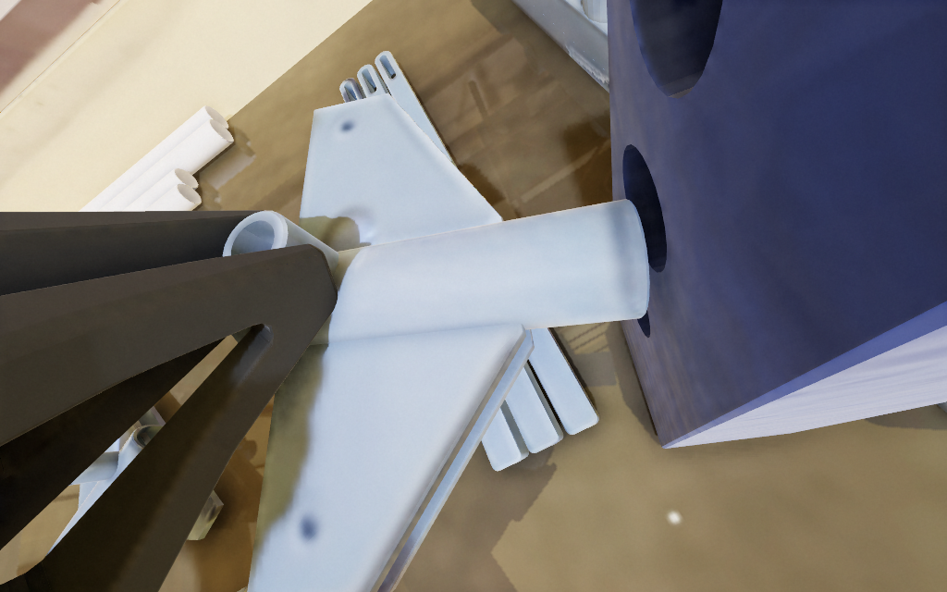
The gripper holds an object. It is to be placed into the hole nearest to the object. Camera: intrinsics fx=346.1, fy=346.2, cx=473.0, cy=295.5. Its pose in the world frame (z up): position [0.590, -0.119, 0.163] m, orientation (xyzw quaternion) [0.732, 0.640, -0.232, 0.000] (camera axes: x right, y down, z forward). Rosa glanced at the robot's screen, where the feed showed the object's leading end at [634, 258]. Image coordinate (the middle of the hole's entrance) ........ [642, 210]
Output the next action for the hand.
Swing the object's rear end 7° toward the bottom of the picture, pivoting on its leading end. Move the object 8.4 mm toward the top of the picture and 0.9 mm nearer to the camera. Then guide it straight in.
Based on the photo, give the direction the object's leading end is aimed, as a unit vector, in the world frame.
[0.04, 1.00, -0.06]
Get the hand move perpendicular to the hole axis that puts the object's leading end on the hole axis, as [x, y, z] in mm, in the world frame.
[-7.3, -0.6, 4.3]
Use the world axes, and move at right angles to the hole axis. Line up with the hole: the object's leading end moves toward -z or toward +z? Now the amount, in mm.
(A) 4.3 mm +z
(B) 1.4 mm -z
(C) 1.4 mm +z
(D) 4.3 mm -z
A
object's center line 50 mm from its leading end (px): [400, 292]
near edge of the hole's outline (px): [659, 200]
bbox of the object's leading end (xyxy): [621, 198, 650, 318]
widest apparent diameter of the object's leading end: 121 px
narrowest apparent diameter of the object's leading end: 25 px
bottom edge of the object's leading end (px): [641, 317]
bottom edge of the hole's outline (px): [658, 273]
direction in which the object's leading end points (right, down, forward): [0.96, -0.13, -0.25]
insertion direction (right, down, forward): [0.93, -0.25, -0.27]
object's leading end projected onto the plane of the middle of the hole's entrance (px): [652, 254]
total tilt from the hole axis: 7°
